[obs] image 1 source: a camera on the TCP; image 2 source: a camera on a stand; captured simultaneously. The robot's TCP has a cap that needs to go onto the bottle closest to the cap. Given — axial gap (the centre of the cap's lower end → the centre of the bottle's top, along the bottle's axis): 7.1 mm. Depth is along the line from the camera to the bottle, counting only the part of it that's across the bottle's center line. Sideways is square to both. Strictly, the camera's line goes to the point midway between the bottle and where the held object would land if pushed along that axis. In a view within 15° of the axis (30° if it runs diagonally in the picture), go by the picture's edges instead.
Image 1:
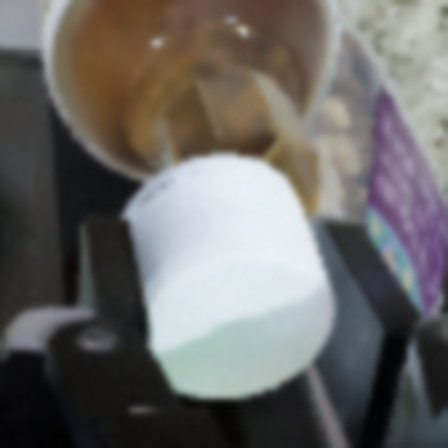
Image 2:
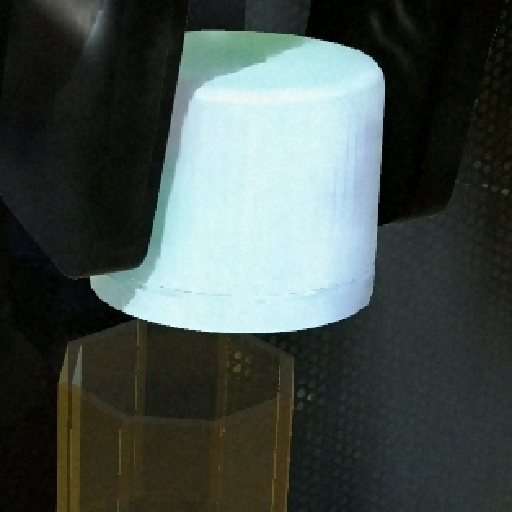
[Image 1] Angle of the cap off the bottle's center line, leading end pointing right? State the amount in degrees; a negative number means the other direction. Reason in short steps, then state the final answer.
Leading end at (210, 231)
20 mm back along its center line: (225, 315)
If it were straight, that would be at (233, 307)
The difference has a component of 9.8 px left
At about 6.71 px/mm, that's 9.8 / 6.71 = 1.5 mm
Its rear end leans asin(1.5 / 20) = 4° that way, so its leading end points right
Answer: 4
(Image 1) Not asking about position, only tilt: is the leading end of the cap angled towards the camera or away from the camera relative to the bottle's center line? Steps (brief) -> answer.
Leading end at (210, 231)
20 mm back along its center line: (225, 315)
If it were straight, that would be at (233, 307)
The difference has a component of 5.7 px away from the camera
At about 5.07 px/mm, that's 5.7 / 5.07 = 1.1 mm
Its rear end leans asin(1.1 / 20) = 3° that way, so its leading end points towards the camera
Answer: towards
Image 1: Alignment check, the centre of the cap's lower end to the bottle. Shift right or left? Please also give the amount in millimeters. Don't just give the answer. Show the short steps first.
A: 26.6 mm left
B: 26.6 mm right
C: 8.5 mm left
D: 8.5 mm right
Leading end at (210, 231), bottle at (251, 192)
Gap along the axis ≈ 7.1 mm
Pushed straight on, it lands at (203, 207)
Its miss has a component of 50.0 px left
Scale that way ≈ 5.91 px/mm
Offset = 50.0 / 5.91 = 8.5 mm
Answer: D
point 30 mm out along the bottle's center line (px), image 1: (291, 303)
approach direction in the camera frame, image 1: [-0.01, -0.49, 0.87]
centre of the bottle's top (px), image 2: (176, 369)
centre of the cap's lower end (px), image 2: (229, 283)
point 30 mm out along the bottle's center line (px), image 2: (186, 99)
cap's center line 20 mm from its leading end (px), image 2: (237, 101)
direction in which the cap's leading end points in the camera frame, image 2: [0.00, 0.96, 0.30]
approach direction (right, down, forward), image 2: [0.01, 0.92, 0.38]
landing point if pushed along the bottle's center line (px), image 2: (227, 343)
